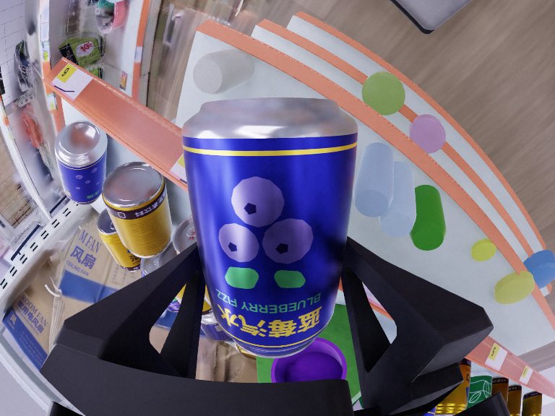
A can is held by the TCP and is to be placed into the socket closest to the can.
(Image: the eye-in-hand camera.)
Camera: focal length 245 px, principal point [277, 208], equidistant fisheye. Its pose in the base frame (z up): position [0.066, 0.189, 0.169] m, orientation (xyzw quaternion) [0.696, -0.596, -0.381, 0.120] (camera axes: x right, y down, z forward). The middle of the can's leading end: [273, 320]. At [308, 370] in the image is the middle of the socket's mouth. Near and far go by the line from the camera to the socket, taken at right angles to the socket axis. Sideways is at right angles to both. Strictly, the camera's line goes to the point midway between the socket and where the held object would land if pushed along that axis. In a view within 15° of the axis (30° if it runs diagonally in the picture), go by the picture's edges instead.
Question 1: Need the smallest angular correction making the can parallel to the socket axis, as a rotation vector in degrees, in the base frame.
[5, -16, 9]
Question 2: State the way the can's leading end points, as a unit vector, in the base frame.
[-0.95, -0.13, 0.28]
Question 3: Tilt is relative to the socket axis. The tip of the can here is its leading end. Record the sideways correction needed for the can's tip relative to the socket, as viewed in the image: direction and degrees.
Right, 18°
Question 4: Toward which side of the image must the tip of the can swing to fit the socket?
Right
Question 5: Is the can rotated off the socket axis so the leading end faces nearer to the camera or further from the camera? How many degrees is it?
4° nearer
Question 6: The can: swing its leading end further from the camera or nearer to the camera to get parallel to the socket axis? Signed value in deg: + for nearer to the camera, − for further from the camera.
-4
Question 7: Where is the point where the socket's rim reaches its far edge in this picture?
[291, 345]
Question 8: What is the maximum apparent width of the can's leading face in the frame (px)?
92
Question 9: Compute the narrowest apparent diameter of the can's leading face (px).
69
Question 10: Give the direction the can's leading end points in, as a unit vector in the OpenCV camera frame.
[0.01, 0.91, 0.41]
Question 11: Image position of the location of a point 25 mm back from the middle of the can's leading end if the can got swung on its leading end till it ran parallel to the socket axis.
[260, 298]
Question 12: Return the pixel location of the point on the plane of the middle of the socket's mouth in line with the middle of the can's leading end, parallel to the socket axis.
[307, 370]
